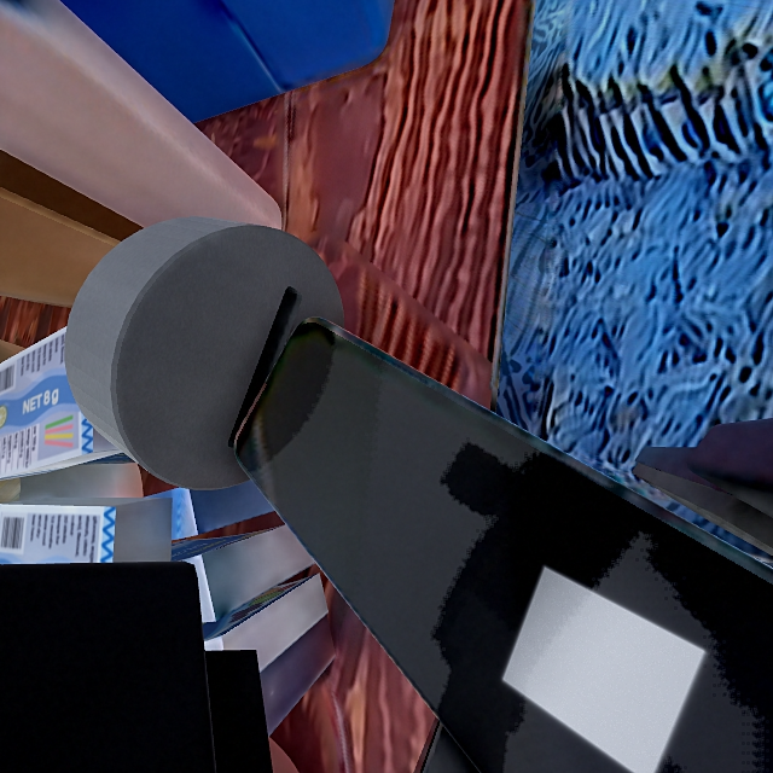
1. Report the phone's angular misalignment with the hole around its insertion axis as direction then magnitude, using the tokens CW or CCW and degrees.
CCW 3
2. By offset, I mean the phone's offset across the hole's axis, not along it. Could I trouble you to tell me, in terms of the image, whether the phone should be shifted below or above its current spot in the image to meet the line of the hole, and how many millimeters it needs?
Above, 4 mm
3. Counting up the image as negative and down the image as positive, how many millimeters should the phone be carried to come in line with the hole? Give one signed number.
-4 mm
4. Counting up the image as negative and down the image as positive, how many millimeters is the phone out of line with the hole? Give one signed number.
+4 mm
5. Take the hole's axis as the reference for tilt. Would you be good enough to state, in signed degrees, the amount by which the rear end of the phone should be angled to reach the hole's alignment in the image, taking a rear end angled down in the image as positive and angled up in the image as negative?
-13°
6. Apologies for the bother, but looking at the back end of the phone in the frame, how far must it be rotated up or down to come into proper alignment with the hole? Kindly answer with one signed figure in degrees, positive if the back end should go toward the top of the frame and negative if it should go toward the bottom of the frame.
+13°
